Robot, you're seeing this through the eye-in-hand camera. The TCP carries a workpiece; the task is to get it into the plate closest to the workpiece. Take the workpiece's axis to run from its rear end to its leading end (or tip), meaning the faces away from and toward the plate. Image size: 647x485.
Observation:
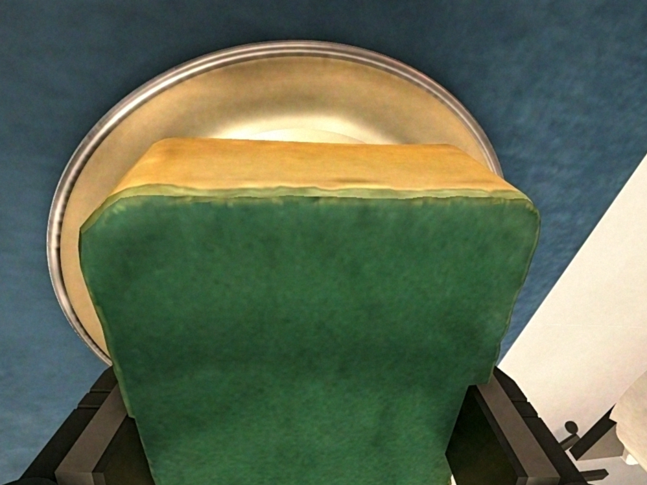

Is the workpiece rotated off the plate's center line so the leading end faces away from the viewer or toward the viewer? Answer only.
Away

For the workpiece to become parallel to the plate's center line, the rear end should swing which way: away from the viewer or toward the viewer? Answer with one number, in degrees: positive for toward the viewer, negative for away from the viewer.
-5

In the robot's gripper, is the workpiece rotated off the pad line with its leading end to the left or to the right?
Left

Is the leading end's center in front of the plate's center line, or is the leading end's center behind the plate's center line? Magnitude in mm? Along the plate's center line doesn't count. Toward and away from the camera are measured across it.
1.1 mm in front

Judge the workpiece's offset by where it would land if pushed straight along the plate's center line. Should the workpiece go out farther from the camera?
Yes

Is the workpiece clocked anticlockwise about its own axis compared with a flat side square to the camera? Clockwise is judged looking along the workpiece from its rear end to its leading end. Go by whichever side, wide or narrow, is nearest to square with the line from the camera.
No

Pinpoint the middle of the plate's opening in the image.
(303,287)

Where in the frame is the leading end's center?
(306,344)

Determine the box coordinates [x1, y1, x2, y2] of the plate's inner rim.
[60, 56, 500, 412]

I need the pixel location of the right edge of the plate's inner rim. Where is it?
(497,247)

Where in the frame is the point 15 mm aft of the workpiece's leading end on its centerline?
(314,389)

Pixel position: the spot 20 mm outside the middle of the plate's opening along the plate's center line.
(313,334)

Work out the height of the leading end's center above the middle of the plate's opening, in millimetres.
23.8

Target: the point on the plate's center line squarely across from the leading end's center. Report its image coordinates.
(315,345)

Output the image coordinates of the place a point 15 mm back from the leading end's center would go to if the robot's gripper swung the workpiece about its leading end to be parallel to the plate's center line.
(315,393)

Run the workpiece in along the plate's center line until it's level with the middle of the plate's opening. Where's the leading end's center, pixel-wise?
(295,286)
